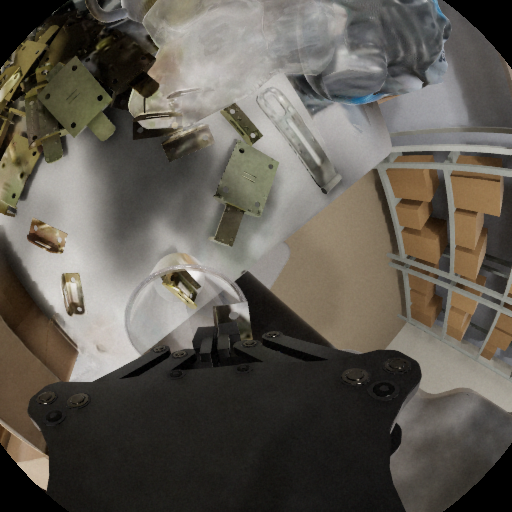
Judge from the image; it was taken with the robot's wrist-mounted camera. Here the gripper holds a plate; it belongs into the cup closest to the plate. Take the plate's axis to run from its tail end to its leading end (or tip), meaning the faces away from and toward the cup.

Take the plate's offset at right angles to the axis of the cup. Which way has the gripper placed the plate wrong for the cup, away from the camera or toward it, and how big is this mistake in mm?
Away from the camera, 6.7 mm.

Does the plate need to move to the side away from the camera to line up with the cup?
No

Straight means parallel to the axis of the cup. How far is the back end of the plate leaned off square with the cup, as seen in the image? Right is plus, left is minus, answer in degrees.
-12°

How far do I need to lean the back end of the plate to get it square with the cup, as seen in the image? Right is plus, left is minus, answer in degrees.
12°

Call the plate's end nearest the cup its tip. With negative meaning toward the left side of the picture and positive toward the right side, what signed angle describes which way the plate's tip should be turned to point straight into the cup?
-12°

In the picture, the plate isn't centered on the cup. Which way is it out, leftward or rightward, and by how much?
Rightward, 21.0 mm

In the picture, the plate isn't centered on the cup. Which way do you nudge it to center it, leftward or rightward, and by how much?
Leftward, 21.0 mm

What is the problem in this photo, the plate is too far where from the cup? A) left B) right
B

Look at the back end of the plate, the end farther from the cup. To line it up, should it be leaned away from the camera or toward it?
Away

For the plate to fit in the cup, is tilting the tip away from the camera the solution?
No
